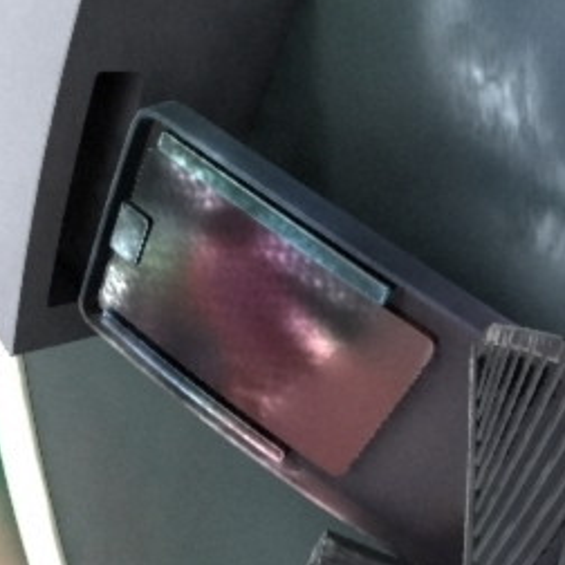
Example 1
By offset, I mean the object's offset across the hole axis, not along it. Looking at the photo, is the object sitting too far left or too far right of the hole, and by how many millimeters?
Too far right, 2 mm

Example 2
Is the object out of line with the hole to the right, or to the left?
right

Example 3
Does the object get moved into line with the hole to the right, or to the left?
left

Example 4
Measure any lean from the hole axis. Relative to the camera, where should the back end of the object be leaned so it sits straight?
Toward the camera

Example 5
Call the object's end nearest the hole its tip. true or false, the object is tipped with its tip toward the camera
true

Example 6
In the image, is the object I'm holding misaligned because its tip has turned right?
No

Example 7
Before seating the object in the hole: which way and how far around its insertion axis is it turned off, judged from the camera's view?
counterclockwise 2°

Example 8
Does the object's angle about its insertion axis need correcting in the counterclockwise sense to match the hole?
No.

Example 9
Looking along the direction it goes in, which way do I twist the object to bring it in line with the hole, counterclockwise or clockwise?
Twist it 2° clockwise.
